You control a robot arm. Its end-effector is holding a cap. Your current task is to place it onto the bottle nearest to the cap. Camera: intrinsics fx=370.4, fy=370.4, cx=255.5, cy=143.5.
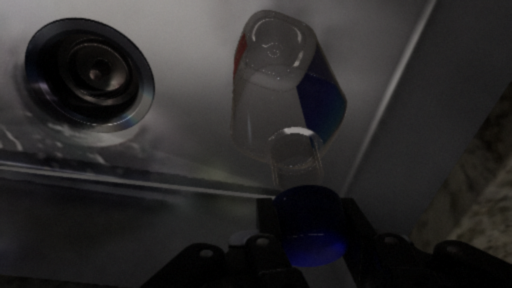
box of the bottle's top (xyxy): [272, 156, 323, 195]
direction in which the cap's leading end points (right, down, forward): [-0.02, -0.72, 0.70]
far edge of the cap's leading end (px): [309, 225]
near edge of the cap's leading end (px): [301, 185]
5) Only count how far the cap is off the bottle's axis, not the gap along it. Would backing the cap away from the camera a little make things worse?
No
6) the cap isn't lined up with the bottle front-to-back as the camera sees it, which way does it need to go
back, away from the camera
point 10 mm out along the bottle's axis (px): [300, 190]
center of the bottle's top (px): [298, 176]
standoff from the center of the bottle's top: 23 mm
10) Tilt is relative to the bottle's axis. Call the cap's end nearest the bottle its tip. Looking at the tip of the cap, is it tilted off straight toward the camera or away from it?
Toward
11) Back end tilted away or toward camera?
away
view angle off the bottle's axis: 41 degrees
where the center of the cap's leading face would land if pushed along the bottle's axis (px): [299, 173]
